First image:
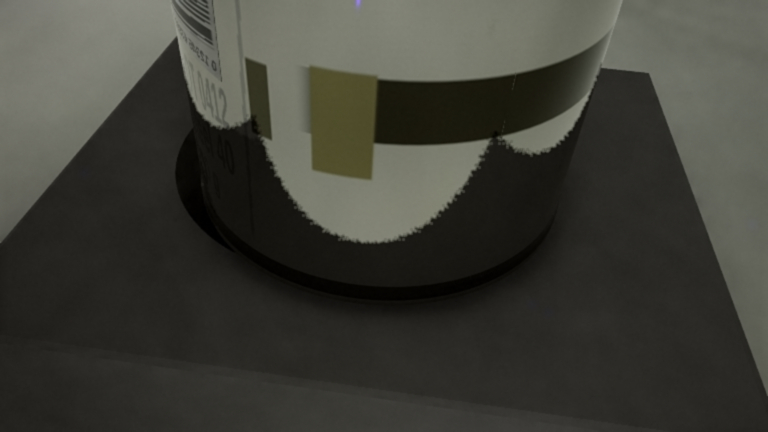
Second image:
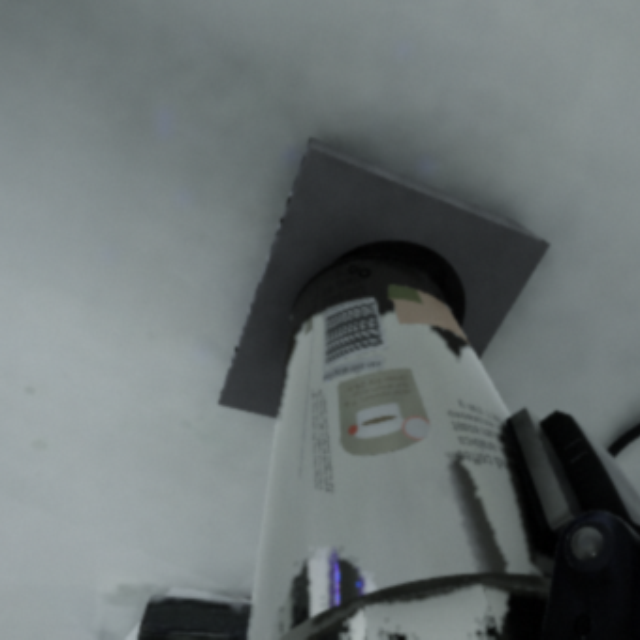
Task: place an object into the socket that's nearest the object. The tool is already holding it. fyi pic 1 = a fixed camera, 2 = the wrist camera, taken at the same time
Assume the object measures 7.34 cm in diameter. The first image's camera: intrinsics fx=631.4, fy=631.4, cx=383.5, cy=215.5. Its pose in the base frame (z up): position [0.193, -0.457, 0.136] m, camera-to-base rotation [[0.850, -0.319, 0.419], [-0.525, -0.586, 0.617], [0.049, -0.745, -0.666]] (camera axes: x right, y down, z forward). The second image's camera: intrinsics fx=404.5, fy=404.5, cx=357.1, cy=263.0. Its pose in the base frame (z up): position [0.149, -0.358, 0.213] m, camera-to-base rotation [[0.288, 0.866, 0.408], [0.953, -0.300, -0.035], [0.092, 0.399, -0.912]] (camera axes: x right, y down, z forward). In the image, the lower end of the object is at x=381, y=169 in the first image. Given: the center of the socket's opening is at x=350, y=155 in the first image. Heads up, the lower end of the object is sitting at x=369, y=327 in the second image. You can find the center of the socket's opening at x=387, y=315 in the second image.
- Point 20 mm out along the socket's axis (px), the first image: x=351, y=74
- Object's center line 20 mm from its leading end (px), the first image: x=387, y=87
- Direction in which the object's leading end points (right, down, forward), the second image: [-0.08, -0.40, 0.91]
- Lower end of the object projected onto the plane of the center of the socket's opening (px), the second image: x=368, y=325
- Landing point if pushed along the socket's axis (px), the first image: x=381, y=175

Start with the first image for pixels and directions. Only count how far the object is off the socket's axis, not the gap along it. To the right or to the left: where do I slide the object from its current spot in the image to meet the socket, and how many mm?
To the left, 6.9 mm

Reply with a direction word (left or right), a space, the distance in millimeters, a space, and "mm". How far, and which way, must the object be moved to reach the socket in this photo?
left 6.9 mm

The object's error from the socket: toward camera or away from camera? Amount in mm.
Toward camera, 6.9 mm.

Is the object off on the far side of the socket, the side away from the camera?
No
